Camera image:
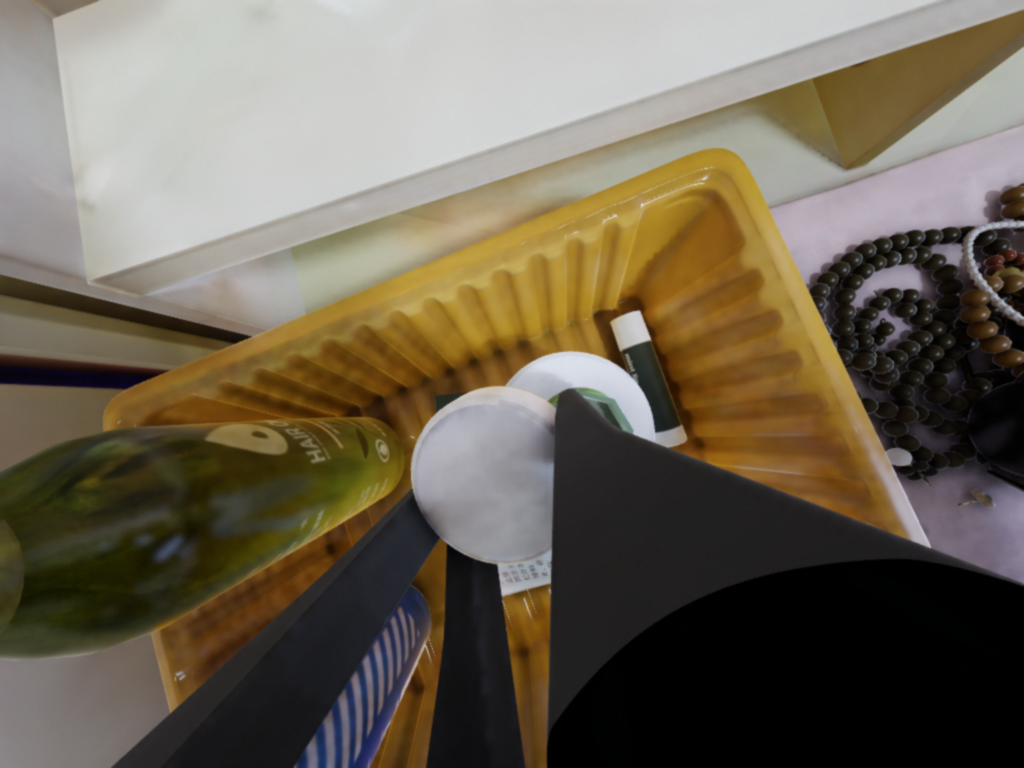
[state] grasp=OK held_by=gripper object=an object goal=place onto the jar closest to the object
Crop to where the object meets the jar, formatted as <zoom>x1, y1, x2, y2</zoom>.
<zoom>310, 250, 680, 620</zoom>
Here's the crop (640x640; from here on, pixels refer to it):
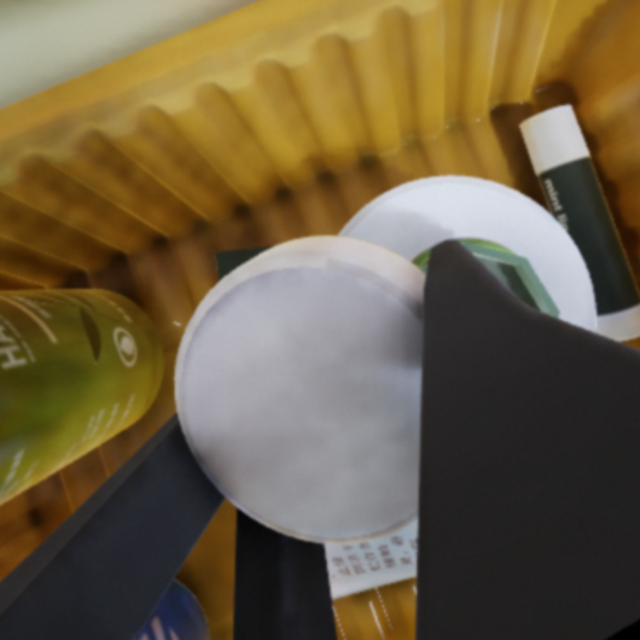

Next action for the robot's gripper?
Swing the object's tail end 7.8° right and 12.9° toward the top of the picture, pivoting on its leading end. Shift the object 21 mm right and 3 mm toward the top of the picture. Then guide it straight on.
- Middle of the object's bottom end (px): (335, 369)
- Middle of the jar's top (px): (478, 323)
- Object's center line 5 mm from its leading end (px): (323, 387)
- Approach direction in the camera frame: [0.08, 0.08, 0.99]
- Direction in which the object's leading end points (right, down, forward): [0.22, -0.15, 0.97]

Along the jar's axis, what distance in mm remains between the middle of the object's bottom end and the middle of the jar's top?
Hard to tell when looking along the axis: roughly 24 to 35 mm. A look from the side would help.
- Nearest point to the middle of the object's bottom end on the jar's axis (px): (514, 343)
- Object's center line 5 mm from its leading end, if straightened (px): (329, 377)
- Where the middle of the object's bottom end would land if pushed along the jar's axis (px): (353, 341)
